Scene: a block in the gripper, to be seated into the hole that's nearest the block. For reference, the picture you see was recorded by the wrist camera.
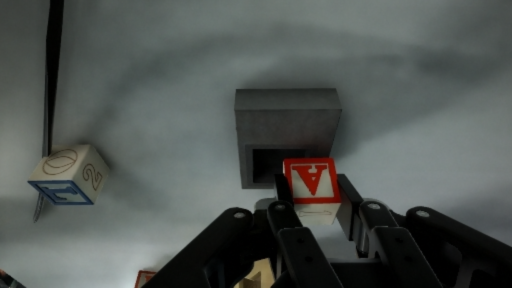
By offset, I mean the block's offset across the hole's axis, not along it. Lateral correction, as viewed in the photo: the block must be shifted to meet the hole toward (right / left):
Left
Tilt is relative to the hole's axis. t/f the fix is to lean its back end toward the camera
true
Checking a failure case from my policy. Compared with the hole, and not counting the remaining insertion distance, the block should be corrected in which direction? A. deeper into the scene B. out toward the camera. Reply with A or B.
B
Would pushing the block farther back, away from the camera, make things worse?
Yes
